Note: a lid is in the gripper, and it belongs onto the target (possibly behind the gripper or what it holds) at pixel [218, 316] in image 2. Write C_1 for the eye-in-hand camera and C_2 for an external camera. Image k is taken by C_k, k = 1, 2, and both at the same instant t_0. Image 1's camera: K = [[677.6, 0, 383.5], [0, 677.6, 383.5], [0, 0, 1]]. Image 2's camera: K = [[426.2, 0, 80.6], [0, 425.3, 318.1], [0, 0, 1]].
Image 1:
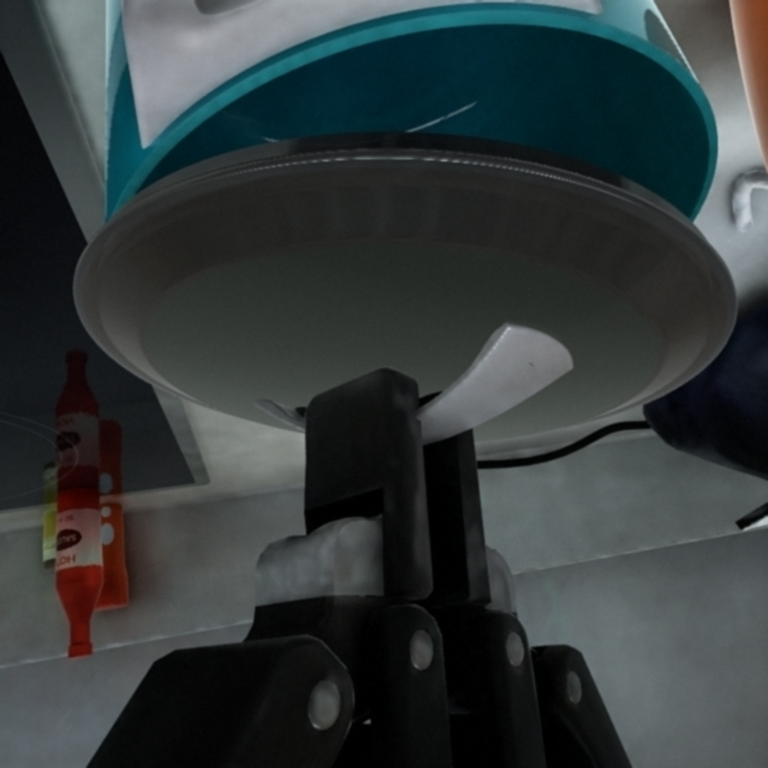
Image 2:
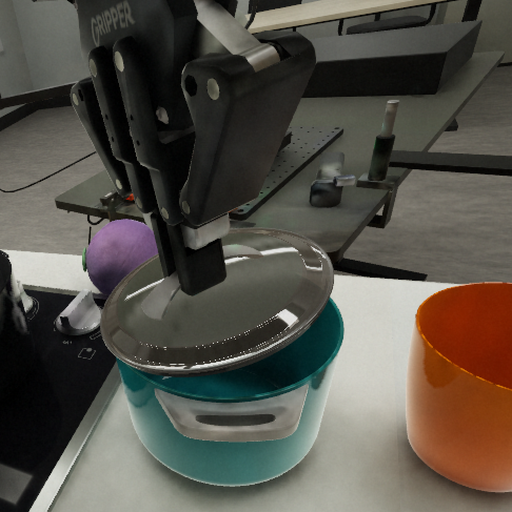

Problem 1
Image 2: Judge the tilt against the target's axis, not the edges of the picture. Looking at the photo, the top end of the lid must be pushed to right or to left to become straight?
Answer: right
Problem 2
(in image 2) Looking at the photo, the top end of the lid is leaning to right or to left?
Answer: left
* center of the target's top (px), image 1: (416, 273)
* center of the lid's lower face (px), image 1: (400, 335)
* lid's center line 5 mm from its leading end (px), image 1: (399, 359)
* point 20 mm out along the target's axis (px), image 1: (438, 365)
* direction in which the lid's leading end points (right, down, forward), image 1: [0.04, -0.93, 0.35]
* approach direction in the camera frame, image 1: [-0.18, -0.91, 0.38]
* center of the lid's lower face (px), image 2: (206, 296)
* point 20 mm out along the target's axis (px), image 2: (217, 284)
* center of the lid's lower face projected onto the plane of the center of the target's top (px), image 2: (206, 315)
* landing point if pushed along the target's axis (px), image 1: (388, 279)
